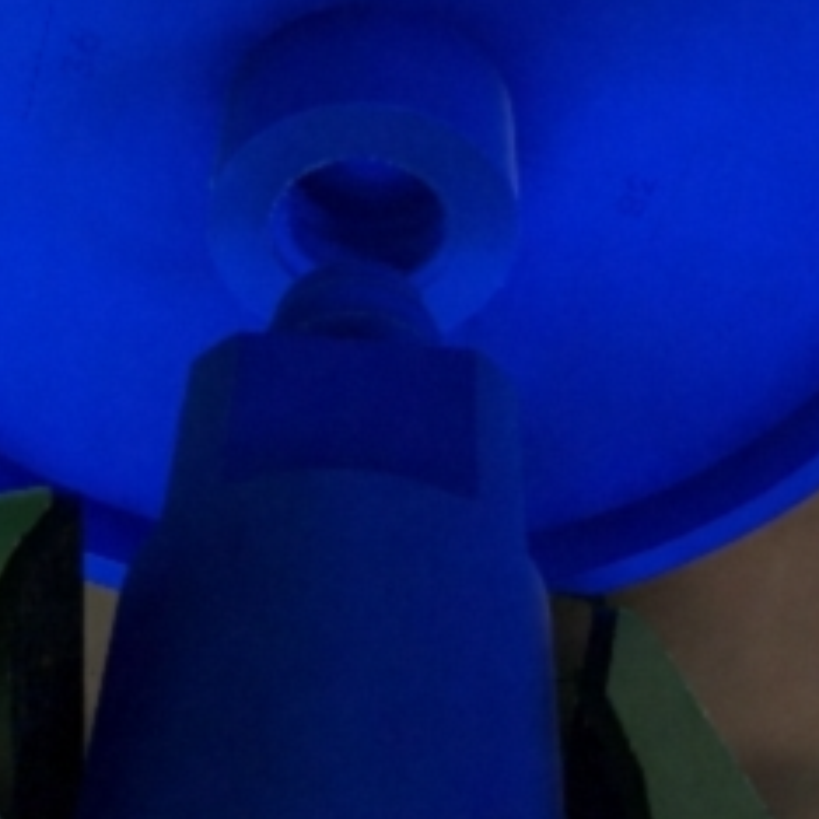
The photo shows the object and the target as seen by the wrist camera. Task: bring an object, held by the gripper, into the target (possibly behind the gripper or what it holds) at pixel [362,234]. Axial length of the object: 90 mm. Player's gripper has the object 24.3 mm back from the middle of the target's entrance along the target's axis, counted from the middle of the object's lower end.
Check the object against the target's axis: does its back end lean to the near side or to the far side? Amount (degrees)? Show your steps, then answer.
Leading end at (355, 308)
50 mm back along its center line: (335, 628)
If it were straight, that would be at (339, 639)
The difference has a component of 10.4 px to the near side
At about 6.57 px/mm, that's 10.4 / 6.57 = 1.6 mm
Its back end leans asin(1.6 / 50) = 2° that way, so its leading end points to the far side
So: 2° to the near side

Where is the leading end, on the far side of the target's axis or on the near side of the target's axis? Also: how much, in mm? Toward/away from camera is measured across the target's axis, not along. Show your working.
Leading end at (355, 308), target at (362, 234)
Gap along the axis ≈ 24.3 mm
Pushed straight in, it lands at (361, 190)
Its miss has a component of 44.0 px to the near side
Scale that way ≈ 5.76 px/mm
Offset = 44.0 / 5.76 = 7.6 mm
So: 7.6 mm to the near side

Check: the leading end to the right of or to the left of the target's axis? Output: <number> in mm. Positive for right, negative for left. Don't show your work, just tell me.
-0.5

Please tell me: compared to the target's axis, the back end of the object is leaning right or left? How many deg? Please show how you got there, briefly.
Leading end at (355, 308)
50 mm back along its center line: (335, 628)
If it were straight, that would be at (339, 639)
The difference has a component of 4.0 px left
At about 10.07 px/mm, that's 4.0 / 10.07 = 0.4 mm
Its back end leans asin(0.4 / 50) = 0° that way
So: 0°

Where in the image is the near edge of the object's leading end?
(357, 251)

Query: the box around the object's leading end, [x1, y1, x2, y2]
[283, 252, 426, 362]

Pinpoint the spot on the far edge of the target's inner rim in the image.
(359, 305)

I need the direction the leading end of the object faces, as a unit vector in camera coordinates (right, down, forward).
[-0.03, -0.53, 0.85]

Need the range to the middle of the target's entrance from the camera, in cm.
23.7 cm

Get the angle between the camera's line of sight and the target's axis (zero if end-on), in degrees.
39

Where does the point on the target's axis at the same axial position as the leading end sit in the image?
(357, 354)

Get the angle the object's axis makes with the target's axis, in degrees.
2
